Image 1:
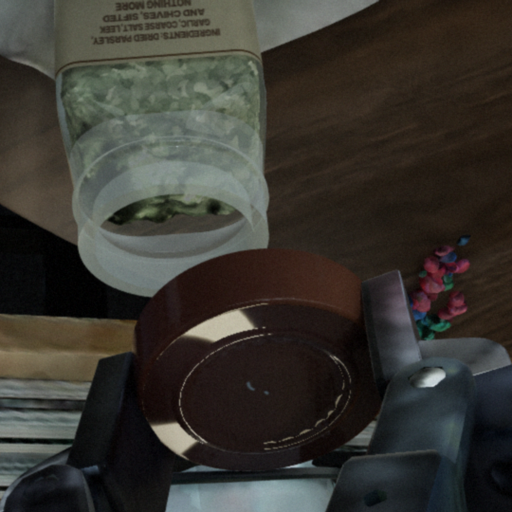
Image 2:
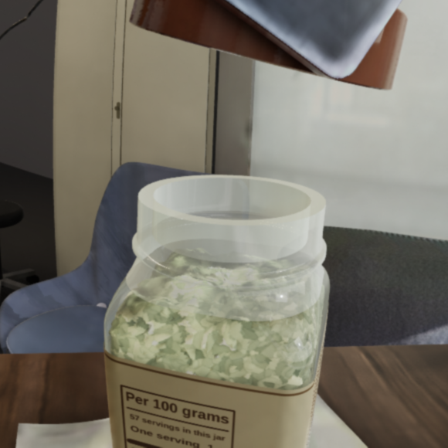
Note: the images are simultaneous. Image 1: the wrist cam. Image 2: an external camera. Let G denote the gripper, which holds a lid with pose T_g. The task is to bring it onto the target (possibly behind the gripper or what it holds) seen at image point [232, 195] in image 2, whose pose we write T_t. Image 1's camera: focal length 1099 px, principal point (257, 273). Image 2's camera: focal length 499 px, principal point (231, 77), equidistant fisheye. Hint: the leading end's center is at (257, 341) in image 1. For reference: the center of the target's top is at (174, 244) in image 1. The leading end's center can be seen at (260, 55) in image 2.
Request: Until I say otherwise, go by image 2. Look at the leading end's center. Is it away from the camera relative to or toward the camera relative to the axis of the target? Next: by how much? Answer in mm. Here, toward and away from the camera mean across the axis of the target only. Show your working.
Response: Image 2: leading end at (260, 55), target at (232, 195)
Image 1: leading end at (257, 341), target at (174, 244)
Let g be the gap along the axis, d the offset away from image 2's camera, and s the offset to the right in image 2
s ≈ 4.0 mm
In image 2 it looks 23.3 mm out along the axis: 0.96 g + 0.26 d - 0.01 s = 23.3
In image 1 it looks 13.3 mm across the axis (right is positive): -0.97 d - 0.23 s = 13.3
Solving: g = 28.3 mm, d = -14.7 mm
Answer: toward, 14.7 mm

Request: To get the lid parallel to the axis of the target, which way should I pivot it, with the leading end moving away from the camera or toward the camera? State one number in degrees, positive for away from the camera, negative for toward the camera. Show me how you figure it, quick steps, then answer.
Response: If it were straight, the lid would be seen about 91° from end-on
It's seen about 88° from end-on
Its back end leans 91 - 88 = 3° toward the camera, so its leading end points away from the camera
Answer: -3

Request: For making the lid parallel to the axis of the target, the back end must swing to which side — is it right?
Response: no
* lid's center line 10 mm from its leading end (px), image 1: (265, 383)
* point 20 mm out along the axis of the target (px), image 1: (182, 330)
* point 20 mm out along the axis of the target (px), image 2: (236, 97)
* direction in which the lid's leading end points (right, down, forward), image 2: [-0.24, 0.96, 0.10]
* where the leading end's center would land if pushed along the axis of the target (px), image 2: (252, 218)
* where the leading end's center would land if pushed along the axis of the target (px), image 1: (241, 216)
